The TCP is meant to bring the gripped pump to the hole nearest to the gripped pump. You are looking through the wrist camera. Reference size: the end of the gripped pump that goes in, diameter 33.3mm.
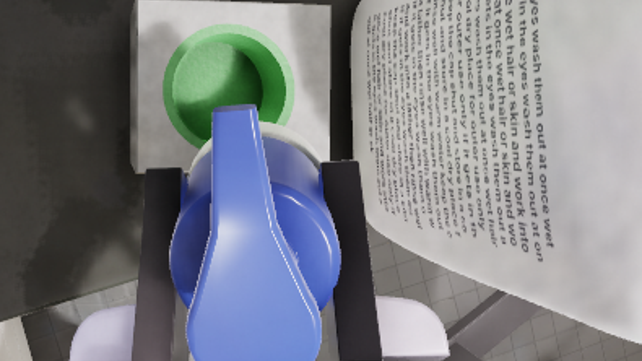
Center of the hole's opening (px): (230, 90)
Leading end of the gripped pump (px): (258, 186)
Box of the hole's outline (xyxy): [172, 33, 285, 147]
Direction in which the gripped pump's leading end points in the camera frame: [0.03, -0.24, 0.97]
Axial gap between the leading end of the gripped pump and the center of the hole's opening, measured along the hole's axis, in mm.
Hard to tell from nearly end-on: probably 24 to 44 mm. A side view would settle it.
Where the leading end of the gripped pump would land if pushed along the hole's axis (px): (226, 169)
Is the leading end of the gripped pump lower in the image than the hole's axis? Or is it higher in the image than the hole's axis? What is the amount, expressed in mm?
Lower, 23.6 mm
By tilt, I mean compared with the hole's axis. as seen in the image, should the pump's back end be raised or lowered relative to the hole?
it should be raised.
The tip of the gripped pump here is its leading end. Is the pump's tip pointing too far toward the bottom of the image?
No
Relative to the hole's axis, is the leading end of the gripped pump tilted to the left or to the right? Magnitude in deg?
Right, 13.6°
